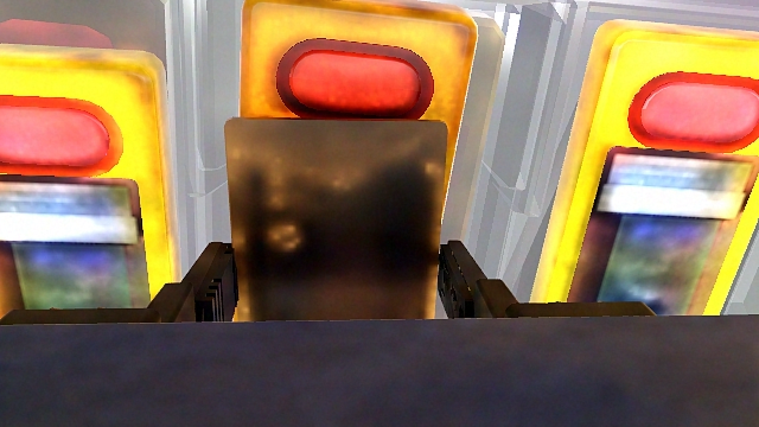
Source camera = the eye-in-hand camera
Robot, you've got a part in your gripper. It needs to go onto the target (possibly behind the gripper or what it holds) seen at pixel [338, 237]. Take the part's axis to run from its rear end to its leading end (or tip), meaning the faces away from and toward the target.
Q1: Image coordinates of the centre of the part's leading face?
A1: (336, 273)

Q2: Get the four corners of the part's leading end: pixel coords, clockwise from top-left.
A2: (224, 116), (447, 119), (427, 400), (243, 402)

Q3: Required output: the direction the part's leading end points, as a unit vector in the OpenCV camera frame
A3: [-0.06, -0.40, 0.91]

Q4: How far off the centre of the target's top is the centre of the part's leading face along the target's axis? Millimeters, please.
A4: 11 mm

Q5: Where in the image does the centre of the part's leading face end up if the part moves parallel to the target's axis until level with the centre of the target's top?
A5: (336, 253)

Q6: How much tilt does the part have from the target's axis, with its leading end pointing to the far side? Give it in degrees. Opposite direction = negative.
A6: 4

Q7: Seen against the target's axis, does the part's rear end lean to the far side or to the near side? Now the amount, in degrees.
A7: 4 degrees to the near side

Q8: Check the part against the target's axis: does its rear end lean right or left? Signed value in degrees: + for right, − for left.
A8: 0

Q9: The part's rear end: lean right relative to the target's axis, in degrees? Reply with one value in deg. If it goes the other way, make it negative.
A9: 0

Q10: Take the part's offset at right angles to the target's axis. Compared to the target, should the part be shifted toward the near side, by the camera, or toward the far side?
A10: Toward the near side, 5 mm.

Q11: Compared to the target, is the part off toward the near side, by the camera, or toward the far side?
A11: Toward the far side, 5 mm.

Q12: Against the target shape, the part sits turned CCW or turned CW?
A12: CCW

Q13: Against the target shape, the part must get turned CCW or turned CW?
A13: CW
